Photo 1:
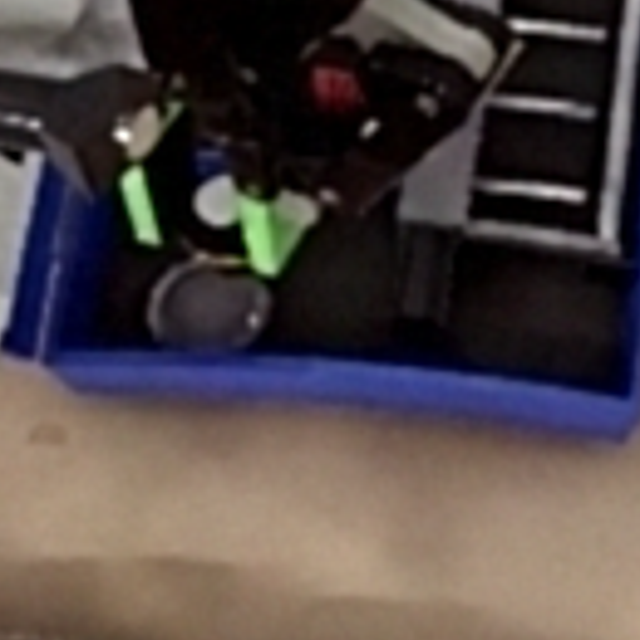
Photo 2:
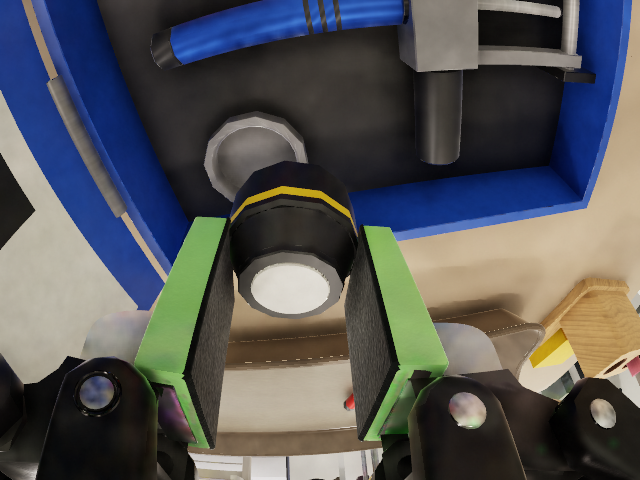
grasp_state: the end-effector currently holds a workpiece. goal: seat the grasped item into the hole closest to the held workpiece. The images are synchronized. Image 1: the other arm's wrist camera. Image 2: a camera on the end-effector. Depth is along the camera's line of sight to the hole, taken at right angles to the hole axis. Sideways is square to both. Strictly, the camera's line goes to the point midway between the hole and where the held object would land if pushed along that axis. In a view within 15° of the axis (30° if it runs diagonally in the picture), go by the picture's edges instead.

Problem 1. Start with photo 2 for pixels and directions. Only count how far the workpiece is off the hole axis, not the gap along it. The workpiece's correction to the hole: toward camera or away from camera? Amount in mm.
Away from camera, 13.3 mm.
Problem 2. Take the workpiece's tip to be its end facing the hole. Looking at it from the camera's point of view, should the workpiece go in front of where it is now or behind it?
behind
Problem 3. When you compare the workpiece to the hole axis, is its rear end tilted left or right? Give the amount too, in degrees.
1 degree left
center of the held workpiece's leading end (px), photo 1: [241, 235]
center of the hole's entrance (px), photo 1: [208, 307]
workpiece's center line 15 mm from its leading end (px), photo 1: [231, 214]
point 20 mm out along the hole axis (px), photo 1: [195, 285]
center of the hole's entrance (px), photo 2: [255, 165]
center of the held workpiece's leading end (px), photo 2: [293, 211]
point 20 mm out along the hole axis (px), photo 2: [249, 196]
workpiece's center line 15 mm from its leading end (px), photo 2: [291, 254]
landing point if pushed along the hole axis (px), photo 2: [294, 137]
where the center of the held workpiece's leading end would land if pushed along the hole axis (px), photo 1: [263, 286]
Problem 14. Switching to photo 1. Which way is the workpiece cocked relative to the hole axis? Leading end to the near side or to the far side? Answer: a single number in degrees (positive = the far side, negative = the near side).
-1
